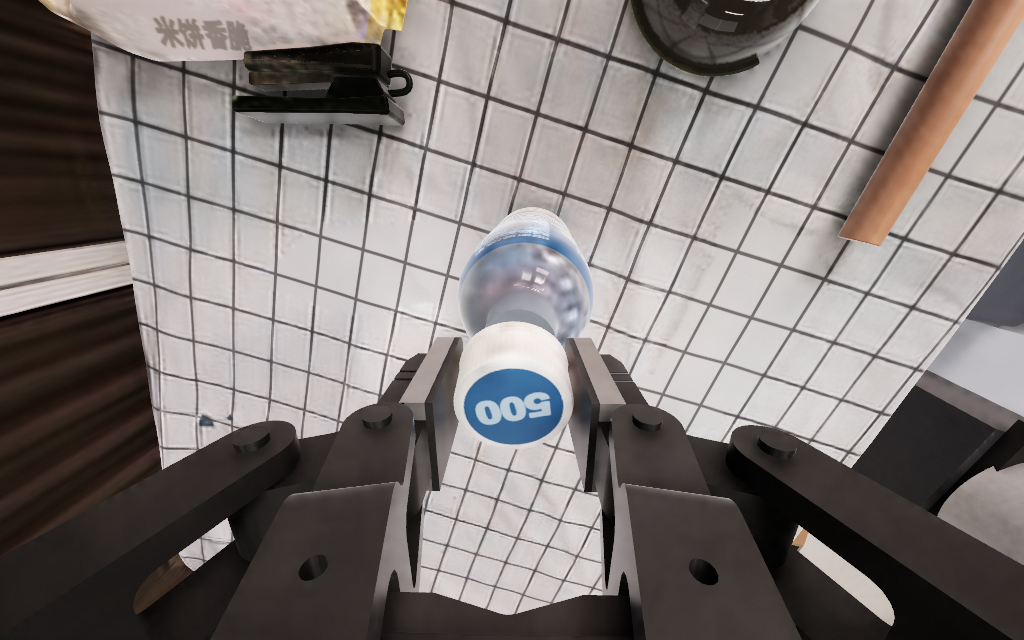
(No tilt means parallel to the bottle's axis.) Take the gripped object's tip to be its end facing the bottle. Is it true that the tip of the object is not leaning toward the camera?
No
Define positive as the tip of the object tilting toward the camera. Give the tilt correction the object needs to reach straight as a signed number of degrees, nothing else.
-7
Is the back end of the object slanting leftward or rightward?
It slants rightward.
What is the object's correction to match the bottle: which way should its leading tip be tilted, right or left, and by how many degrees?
Right, 5 degrees
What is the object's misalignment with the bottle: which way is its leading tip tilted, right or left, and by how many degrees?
Left, 5 degrees
